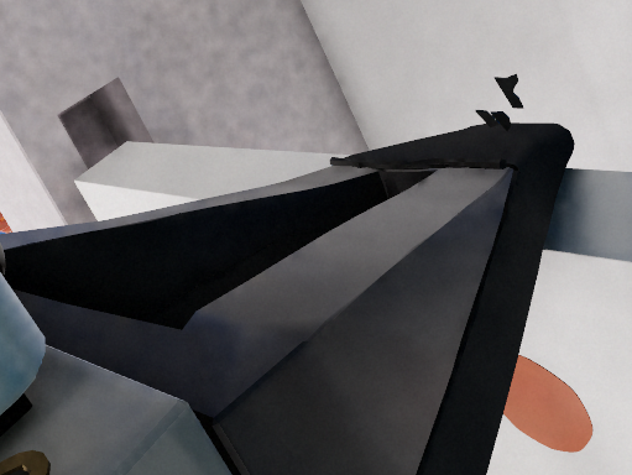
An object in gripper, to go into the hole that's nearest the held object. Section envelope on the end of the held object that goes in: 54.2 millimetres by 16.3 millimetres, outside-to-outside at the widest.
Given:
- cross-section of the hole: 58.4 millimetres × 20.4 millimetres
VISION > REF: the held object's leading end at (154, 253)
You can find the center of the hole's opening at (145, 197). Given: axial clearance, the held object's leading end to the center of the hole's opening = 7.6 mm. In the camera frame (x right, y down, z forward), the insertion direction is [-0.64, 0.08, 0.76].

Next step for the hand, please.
Tilt the object's back end 9° toward the top of the picture and 3° away from the viewer, pivoting on its leading end. Twist it 4° clockwise, as seen from its back end. Shift the object 14.0 mm toward the top of the picture and 3.9 mm away from the viewer. Then push it straight in.

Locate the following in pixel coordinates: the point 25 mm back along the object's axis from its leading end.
(214, 269)

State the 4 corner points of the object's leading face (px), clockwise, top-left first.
(72, 180), (126, 140), (224, 317), (180, 359)

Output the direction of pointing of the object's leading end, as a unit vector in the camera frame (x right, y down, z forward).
[-0.60, -0.07, 0.79]

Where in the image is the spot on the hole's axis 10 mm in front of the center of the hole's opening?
(168, 194)

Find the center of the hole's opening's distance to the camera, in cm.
21.7 cm

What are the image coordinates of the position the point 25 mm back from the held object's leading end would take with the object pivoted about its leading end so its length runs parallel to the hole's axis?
(218, 251)

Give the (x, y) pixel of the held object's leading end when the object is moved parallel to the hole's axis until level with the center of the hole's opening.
(136, 254)
